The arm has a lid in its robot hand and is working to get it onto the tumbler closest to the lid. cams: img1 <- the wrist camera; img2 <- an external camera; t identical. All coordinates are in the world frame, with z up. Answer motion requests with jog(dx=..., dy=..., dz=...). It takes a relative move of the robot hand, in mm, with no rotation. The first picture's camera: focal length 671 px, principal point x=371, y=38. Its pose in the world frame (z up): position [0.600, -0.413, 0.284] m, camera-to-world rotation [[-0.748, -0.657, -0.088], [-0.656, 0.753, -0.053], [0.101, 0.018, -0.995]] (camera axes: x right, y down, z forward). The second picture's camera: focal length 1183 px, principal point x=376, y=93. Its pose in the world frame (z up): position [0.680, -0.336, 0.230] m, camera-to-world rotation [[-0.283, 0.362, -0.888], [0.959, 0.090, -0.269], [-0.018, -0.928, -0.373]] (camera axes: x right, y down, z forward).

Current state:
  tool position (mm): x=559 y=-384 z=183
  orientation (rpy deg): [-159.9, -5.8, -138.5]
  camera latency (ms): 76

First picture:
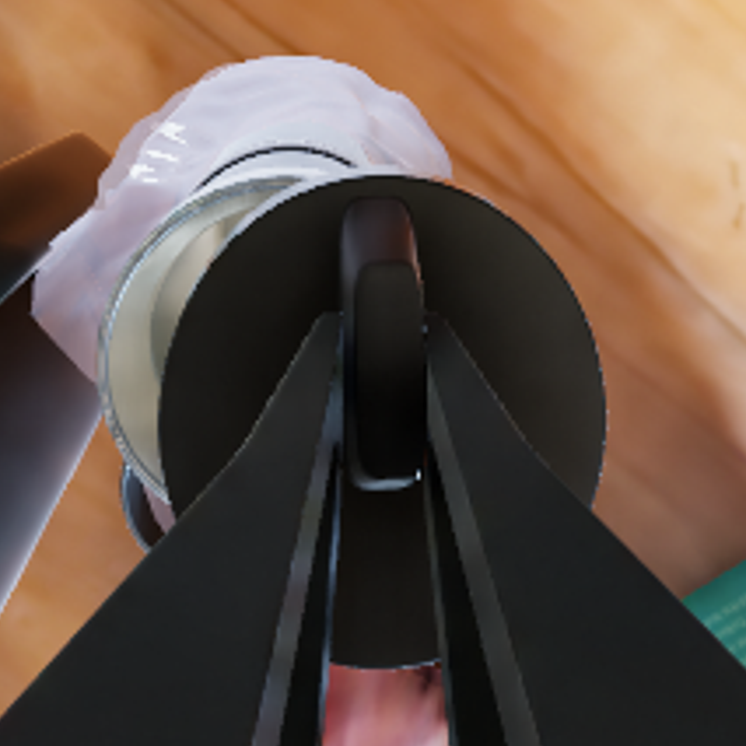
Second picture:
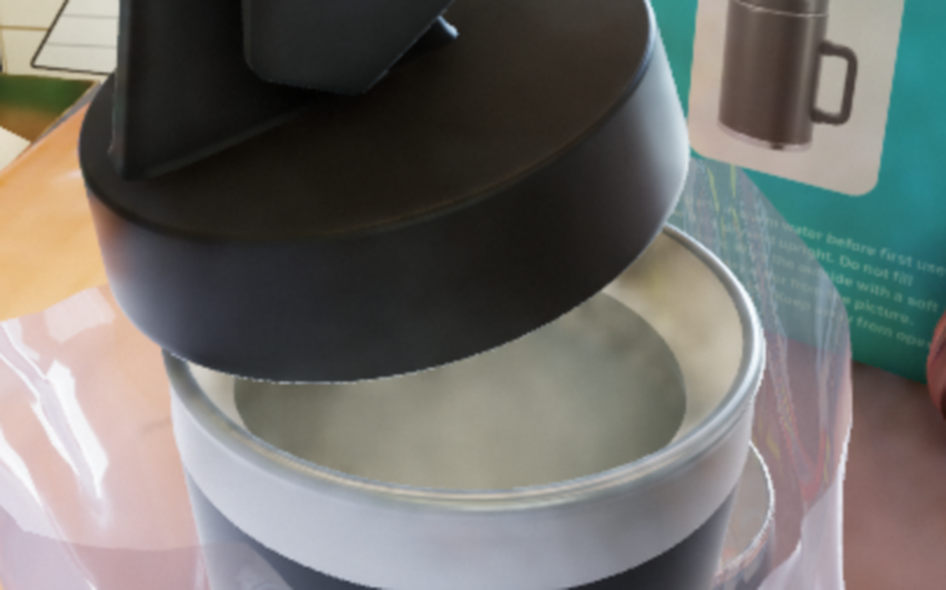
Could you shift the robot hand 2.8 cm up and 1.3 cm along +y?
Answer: jog(dx=0, dy=13, dz=28)
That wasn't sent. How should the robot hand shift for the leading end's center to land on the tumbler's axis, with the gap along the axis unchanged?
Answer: jog(dx=13, dy=12, dz=0)
